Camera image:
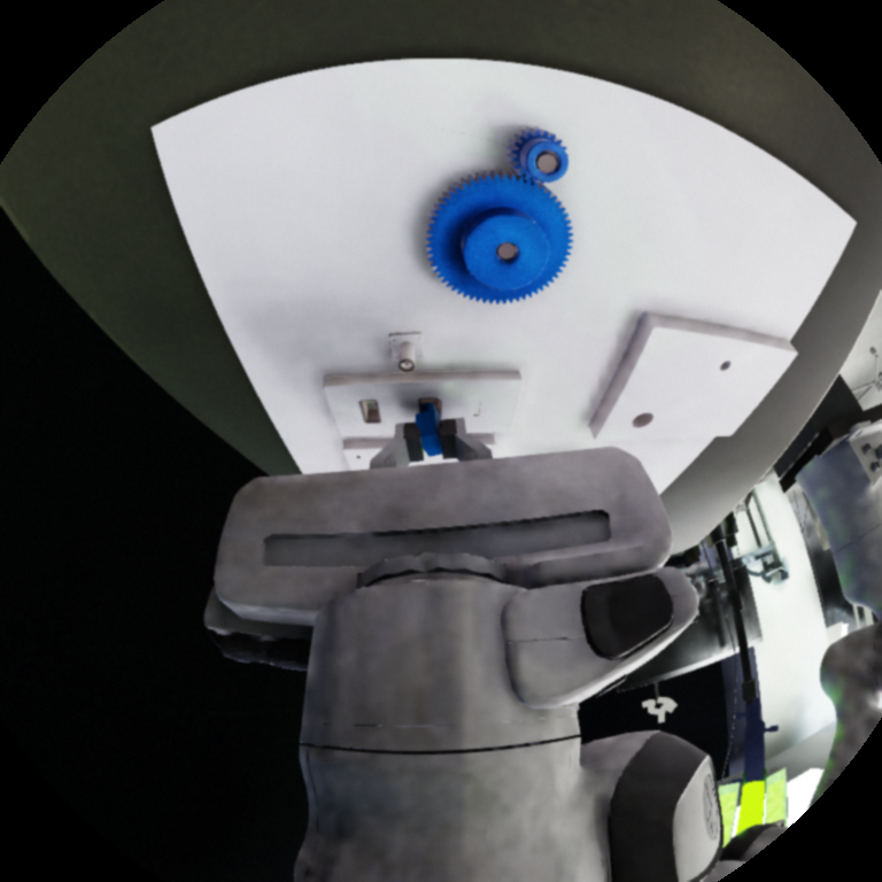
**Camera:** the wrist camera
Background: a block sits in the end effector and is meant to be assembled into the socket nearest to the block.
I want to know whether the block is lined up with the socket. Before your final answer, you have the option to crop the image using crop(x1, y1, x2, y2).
crop(360, 360, 480, 480)
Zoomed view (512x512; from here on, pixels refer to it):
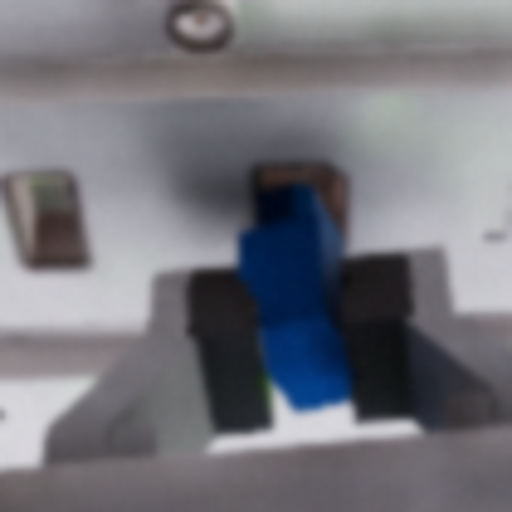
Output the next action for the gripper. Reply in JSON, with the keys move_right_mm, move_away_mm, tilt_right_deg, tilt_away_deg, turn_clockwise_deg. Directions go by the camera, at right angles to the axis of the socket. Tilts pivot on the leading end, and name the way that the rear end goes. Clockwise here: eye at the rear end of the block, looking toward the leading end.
{"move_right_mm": 0.0, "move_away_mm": -0.6, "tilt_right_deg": -1, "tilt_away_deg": 0, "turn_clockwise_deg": 19}
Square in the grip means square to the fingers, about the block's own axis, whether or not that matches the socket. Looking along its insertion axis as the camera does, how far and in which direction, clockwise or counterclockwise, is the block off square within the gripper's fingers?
It's 15.1° counterclockwise off square in the fingers.
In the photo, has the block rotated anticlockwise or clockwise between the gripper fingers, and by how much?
It has rotated 15.1° anticlockwise between the fingers.
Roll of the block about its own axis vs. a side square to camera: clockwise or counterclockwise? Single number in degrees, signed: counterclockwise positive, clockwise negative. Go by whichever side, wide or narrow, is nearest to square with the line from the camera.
+18.7
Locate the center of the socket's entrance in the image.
[302, 214]
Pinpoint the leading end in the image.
[302, 219]
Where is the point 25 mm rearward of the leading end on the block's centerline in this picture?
[310, 362]
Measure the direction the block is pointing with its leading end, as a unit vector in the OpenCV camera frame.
[-0.06, -0.82, 0.57]
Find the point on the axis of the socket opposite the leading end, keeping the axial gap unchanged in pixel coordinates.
[302, 217]
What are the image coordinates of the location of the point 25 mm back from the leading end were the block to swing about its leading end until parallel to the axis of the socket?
[307, 362]
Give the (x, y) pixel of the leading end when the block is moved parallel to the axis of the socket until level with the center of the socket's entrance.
[302, 217]
